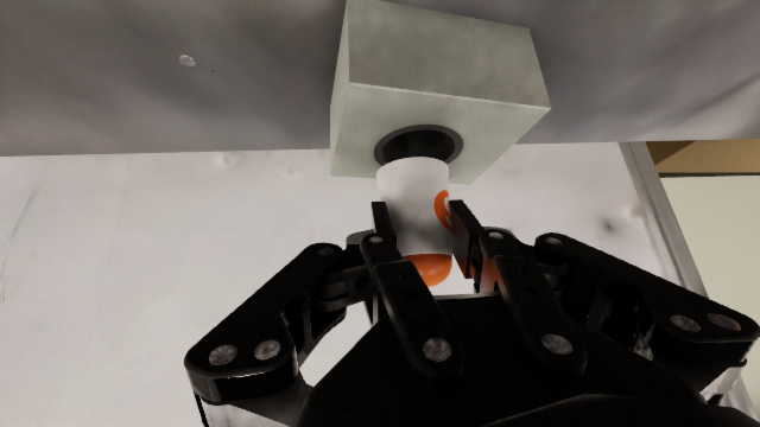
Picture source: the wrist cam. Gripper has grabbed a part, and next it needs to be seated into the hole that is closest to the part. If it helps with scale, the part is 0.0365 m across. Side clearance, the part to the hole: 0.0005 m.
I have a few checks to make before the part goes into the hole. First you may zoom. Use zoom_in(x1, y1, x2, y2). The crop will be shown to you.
zoom_in(290, 90, 510, 310)
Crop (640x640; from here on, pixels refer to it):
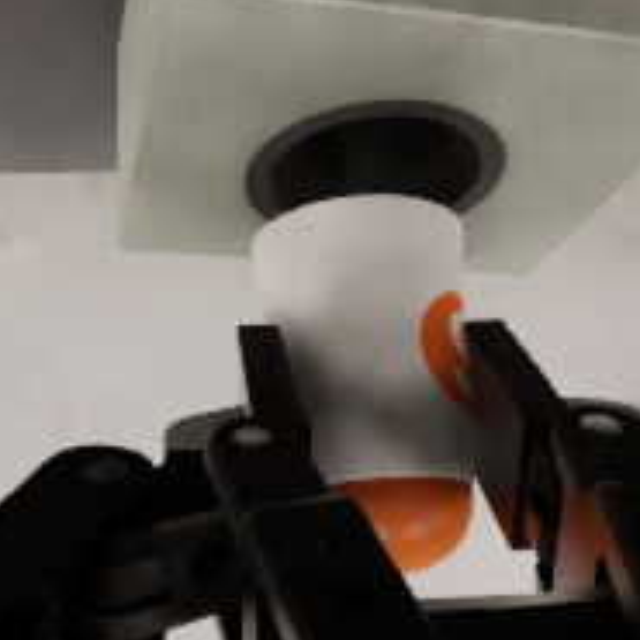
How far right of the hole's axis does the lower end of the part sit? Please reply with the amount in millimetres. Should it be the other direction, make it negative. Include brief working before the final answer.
Leading end at x=356, y=243, hole at x=374, y=178
Gap along the axis ≈ 11.4 mm
Pushed straight in, it lands at x=351, y=186
Its miss has a component of 23.4 px left
Scale that way ≈ 5.67 px/mm
Offset = 23.4 / 5.67 = 4.1 mm
So: -4.1
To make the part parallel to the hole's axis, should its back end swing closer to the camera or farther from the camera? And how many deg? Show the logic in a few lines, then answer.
If it were straight, the part would be seen about 62° from end-on
It's seen about 66° from end-on
Its back end leans 66 - 62 = 4° farther from the camera, so its leading end points closer to the camera
So: 4° closer
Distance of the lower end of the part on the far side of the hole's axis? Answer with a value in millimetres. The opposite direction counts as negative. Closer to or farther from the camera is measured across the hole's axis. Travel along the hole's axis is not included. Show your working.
Leading end at x=356, y=243, hole at x=374, y=178
Gap along the axis ≈ 11.4 mm
Pushed straight in, it lands at x=351, y=186
Its miss has a component of 4.7 px farther from the camera
Scale that way ≈ 2.95 px/mm
Offset = 4.7 / 2.95 = 1.6 mm
So: 1.6
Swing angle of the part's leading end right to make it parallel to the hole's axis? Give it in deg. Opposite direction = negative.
0
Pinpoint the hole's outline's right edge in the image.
x=481, y=166
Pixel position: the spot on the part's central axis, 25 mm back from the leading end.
x=369, y=380
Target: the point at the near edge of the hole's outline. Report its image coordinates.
x=369, y=117
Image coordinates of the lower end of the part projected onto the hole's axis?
x=380, y=236
